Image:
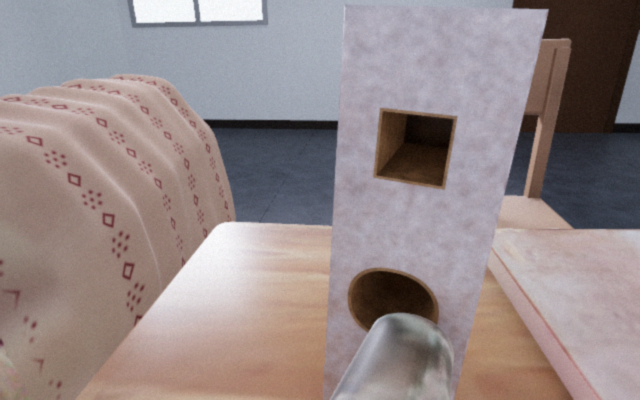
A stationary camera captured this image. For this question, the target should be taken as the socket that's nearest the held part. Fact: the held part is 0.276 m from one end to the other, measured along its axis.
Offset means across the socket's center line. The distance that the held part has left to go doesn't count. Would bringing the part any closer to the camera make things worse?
Yes
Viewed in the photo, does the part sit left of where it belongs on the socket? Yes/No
No
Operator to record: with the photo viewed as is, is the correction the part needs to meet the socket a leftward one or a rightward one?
Leftward
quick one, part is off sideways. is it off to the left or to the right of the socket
to the right
